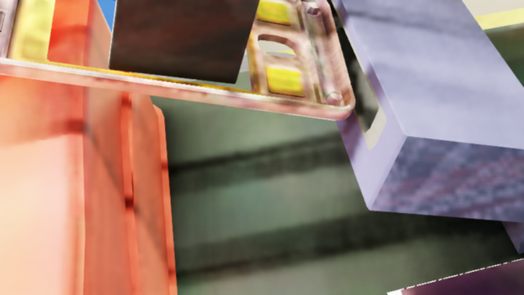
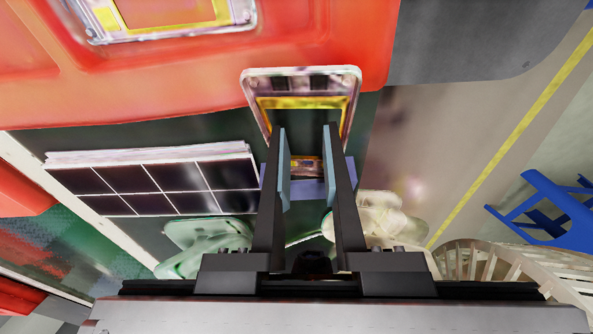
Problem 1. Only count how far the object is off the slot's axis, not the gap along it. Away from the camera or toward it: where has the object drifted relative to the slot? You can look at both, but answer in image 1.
Away from it

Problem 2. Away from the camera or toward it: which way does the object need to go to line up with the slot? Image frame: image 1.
toward

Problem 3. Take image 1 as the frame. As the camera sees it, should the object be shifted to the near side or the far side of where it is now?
the near side

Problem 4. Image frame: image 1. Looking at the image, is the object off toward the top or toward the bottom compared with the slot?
It's off toward the top of the image.

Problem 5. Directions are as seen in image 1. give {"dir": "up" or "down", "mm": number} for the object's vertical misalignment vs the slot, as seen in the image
{"dir": "up", "mm": 1}

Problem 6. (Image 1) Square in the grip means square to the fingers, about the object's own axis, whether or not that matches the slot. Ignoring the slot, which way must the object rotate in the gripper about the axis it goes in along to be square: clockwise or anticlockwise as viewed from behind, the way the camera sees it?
anticlockwise

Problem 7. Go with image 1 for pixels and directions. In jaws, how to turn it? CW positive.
-6°

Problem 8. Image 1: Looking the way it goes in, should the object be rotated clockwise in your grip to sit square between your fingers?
No

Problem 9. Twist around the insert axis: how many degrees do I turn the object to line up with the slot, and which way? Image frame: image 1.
7°, counterclockwise

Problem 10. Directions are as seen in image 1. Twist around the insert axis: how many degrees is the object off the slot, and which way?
7°, clockwise
